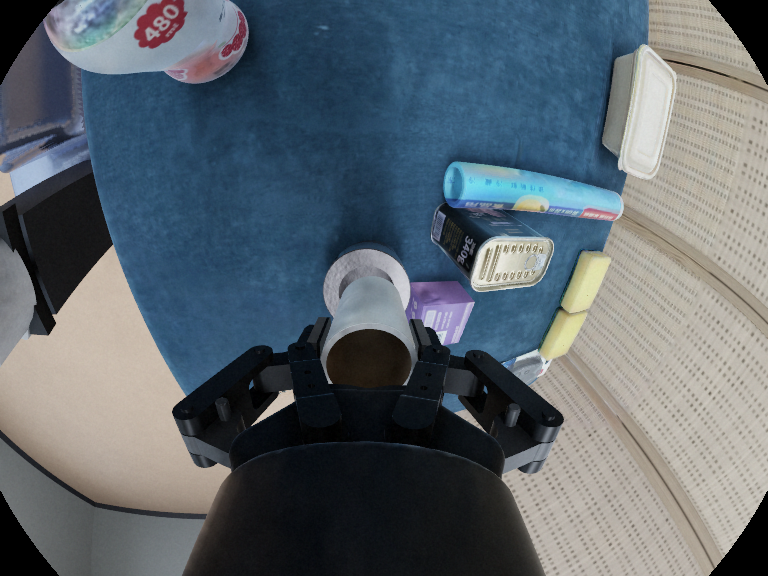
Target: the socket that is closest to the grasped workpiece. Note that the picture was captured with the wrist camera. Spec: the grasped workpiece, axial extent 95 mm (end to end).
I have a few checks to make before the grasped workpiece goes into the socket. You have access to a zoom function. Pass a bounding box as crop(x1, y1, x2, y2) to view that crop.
crop(280, 230, 440, 390)
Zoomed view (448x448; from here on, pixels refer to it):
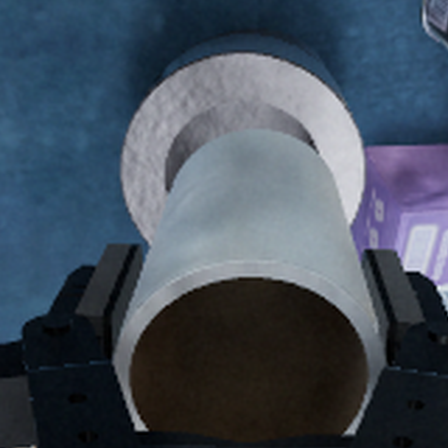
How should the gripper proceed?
Shift the grasped workpiece 4.0 mm left and 1.7 mm to the far side. Then slide it straight in.
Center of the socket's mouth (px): [242, 175]
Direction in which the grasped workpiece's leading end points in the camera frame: [-0.03, -0.26, 0.97]
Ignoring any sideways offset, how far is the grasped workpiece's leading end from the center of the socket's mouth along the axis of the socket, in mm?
Unclear at this size: probably 18 to 46 mm. A closer look would settle it.
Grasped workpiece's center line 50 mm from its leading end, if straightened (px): [251, 283]
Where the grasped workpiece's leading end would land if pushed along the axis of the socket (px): [255, 170]
